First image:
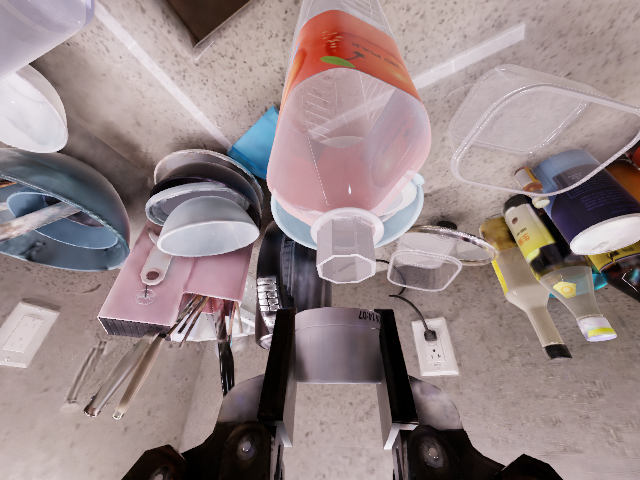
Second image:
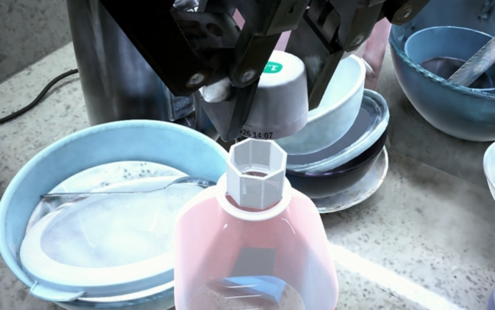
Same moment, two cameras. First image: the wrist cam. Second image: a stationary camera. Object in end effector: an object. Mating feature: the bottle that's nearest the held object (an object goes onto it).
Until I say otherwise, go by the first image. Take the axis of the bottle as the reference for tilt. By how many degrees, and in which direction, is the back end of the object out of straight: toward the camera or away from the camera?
8°, away from the camera
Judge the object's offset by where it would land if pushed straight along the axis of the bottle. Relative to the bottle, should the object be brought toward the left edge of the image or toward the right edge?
It should be brought toward the right edge.
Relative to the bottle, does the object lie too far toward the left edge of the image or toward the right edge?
It lies too far toward the left edge.
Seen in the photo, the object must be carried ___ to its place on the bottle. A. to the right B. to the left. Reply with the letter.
A
